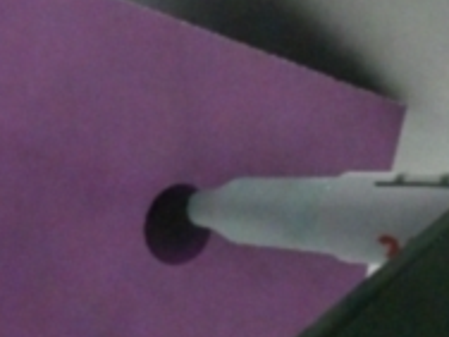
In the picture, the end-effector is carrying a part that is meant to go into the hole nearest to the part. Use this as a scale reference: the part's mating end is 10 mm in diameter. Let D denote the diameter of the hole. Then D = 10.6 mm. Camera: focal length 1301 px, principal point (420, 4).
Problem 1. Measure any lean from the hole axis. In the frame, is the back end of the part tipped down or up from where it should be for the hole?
up

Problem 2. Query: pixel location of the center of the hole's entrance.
(179, 224)

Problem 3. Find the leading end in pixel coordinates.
(184, 206)

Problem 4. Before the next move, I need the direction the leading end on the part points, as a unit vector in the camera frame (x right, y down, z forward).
[-0.70, 0.08, 0.71]

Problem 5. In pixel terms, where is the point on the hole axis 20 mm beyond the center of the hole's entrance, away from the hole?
(274, 246)

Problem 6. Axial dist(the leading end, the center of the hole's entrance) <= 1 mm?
Yes

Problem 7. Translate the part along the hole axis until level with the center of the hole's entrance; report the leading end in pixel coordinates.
(182, 206)
